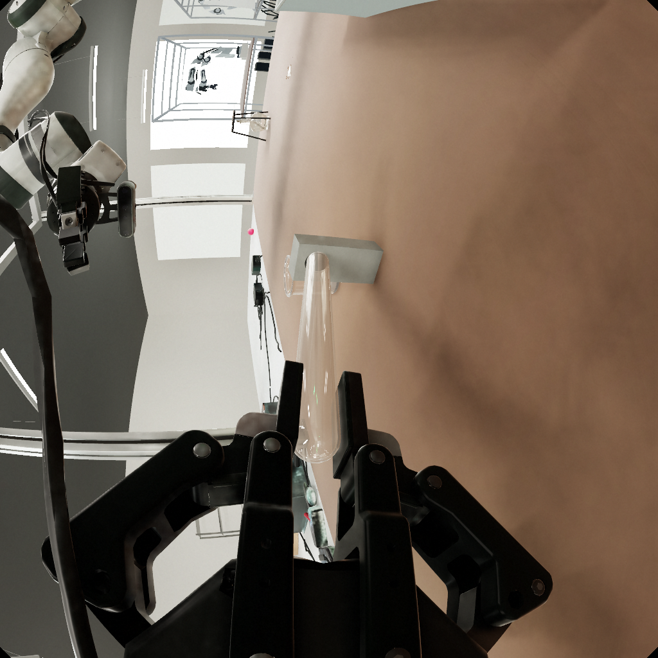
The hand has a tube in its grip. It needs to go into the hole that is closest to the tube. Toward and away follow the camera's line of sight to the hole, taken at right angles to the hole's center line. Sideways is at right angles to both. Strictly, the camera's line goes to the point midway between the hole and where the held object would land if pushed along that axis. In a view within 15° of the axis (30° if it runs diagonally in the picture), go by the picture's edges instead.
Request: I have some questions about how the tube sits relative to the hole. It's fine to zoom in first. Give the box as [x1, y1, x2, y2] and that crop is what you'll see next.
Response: [270, 230, 370, 330]
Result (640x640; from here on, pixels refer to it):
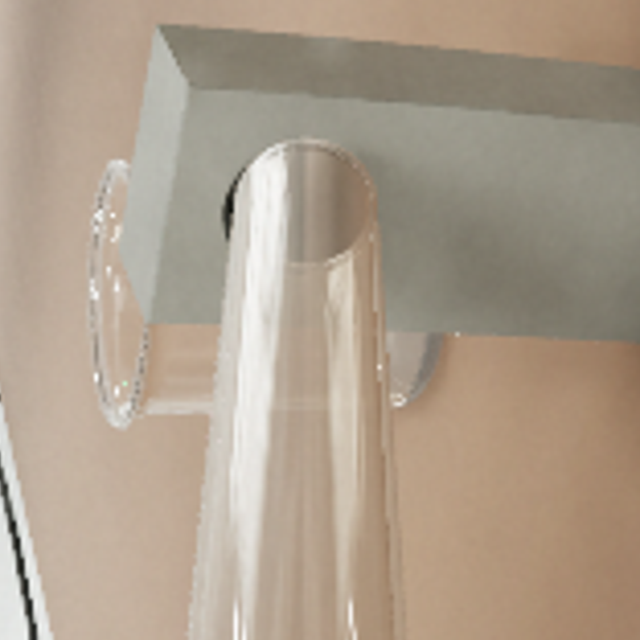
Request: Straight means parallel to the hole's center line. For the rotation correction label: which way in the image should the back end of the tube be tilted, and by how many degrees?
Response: Right, 10°
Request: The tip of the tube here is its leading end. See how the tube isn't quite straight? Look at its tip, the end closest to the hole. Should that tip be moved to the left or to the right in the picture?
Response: Left
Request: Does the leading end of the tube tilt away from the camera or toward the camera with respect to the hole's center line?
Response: Away
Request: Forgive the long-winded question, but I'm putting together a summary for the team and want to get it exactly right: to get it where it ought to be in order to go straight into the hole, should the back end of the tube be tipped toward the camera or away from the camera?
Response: Away
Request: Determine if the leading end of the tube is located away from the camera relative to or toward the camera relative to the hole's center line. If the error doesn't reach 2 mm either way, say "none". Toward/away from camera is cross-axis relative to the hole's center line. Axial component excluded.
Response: none
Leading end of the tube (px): (306, 204)
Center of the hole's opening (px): (296, 209)
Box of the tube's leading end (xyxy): [234, 137, 377, 270]
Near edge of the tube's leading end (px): (275, 143)
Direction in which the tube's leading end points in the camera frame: [-0.02, -0.54, 0.84]
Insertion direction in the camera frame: [-0.28, -0.62, 0.73]
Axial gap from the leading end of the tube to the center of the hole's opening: 2.7 mm
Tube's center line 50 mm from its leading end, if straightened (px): (425, 416)
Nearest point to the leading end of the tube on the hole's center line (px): (301, 218)
